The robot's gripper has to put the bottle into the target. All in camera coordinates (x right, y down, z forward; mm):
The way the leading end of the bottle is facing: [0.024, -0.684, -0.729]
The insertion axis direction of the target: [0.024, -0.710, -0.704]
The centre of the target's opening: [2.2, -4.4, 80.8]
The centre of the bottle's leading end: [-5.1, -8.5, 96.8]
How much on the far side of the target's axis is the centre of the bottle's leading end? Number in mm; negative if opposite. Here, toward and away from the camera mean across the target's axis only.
+14.2
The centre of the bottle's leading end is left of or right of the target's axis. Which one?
Left
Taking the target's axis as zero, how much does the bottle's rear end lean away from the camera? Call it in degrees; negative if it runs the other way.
+2
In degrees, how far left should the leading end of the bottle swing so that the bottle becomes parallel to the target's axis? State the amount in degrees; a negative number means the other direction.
0
